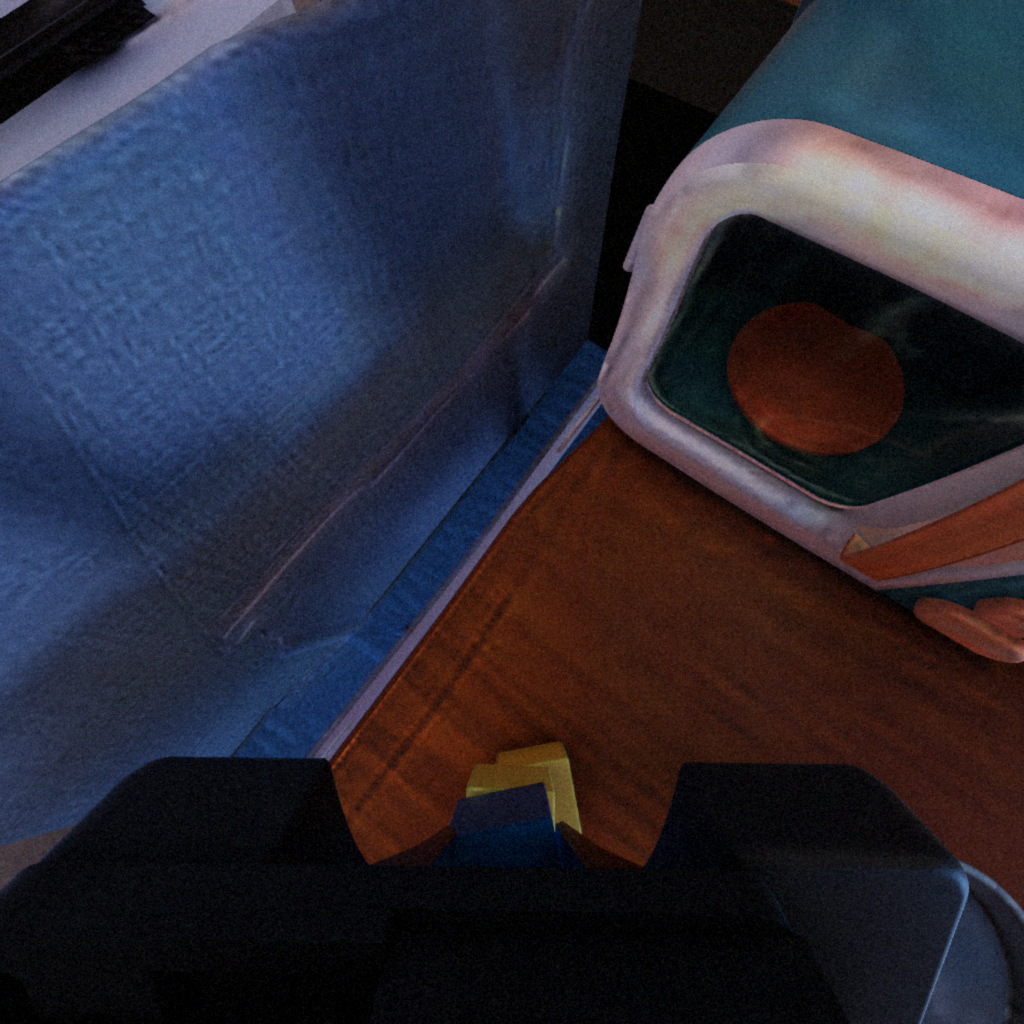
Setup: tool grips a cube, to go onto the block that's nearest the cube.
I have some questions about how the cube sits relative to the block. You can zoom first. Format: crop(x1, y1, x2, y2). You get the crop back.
crop(430, 730, 640, 940)
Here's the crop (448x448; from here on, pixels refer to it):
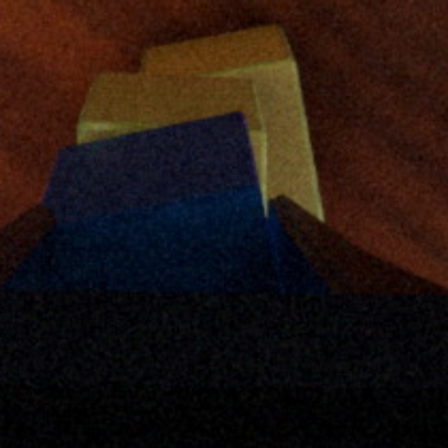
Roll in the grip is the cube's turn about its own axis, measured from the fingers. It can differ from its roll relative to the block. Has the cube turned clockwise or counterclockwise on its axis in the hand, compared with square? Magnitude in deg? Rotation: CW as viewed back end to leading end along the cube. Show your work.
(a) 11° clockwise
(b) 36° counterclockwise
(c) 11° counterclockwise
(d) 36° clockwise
Across its leading end, its midline runs from [71, 258] to [263, 218]
Square in the fingers, that would run from [70, 237] to [265, 239]
So it's rolled about 11° counterclockwise
Final answer: c
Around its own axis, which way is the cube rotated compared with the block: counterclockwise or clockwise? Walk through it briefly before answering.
Across its leading end, its midline runs from [71, 258] to [263, 218]
Matched to the block, that would run from [70, 237] to [265, 239]
So it's rolled about 11° counterclockwise
Final answer: Counterclockwise
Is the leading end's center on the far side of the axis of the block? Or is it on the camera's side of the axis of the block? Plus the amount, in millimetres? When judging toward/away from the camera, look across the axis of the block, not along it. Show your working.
Leading end at [168, 238], block at [170, 241]
Gap along the axis ≈ 0.6 mm
Pushed straight on, it lands at [168, 236]
Its miss has a component of 4.9 px towards the camera
Scale that way ≈ 7.85 px/mm
Offset = 4.9 / 7.85 = 0.6 mm
Final answer: Camera's side, 0.6 mm
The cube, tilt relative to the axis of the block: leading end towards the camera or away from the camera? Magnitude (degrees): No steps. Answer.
Towards, 1°
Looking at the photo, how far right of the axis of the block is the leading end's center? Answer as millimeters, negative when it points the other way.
-0.4
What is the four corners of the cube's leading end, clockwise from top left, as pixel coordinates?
[56, 146], [244, 107], [285, 333], [88, 376]
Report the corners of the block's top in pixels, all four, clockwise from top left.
[75, 122], [266, 124], [271, 368], [68, 366]
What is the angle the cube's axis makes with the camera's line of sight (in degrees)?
21°
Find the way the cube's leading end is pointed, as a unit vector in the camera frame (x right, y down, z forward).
[0.00, 0.25, 0.97]
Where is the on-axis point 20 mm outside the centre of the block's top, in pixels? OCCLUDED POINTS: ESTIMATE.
[168, 310]
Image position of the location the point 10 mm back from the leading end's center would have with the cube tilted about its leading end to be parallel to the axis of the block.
[166, 270]
